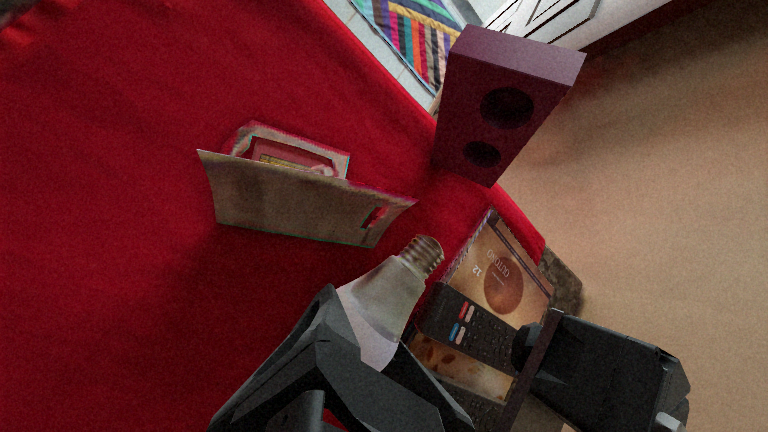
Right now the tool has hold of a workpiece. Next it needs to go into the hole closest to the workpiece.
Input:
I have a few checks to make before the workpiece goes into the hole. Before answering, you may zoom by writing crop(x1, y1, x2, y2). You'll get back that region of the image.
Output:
crop(200, 62, 570, 432)
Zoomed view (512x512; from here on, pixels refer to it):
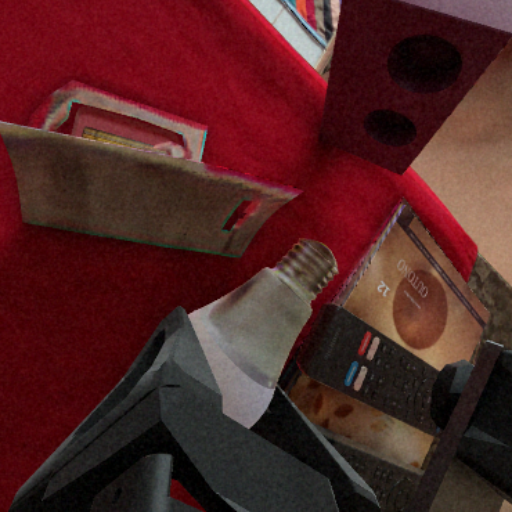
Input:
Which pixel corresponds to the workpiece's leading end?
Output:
(325, 247)
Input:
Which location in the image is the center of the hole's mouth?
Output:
(388, 128)
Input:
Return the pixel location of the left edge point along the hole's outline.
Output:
(363, 119)
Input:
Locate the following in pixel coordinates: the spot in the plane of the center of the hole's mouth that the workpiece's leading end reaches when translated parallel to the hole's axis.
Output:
(388, 129)
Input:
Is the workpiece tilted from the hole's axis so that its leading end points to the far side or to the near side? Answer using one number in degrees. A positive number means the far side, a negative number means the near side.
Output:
-5
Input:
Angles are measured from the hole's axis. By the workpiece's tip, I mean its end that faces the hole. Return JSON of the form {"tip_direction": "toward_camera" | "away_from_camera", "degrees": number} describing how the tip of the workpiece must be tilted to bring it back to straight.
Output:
{"tip_direction": "away_from_camera", "degrees": 5}
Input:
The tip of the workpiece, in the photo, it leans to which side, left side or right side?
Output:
right
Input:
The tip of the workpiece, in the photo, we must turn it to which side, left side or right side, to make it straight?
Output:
left
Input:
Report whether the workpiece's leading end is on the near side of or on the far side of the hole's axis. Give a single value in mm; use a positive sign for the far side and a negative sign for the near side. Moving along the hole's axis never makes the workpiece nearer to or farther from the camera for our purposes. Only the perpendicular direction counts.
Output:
+0.1
